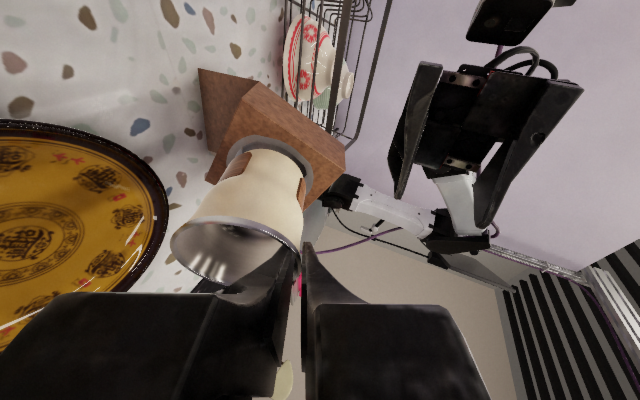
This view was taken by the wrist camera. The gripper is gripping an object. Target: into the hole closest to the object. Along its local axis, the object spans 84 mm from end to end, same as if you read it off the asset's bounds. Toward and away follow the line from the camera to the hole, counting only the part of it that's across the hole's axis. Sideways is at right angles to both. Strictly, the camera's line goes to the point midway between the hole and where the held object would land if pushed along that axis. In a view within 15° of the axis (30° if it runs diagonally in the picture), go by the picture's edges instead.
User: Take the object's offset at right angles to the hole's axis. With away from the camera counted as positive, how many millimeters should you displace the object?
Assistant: 4.1 mm

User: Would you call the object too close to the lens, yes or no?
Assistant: Yes

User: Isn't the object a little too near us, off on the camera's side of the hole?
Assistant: Yes
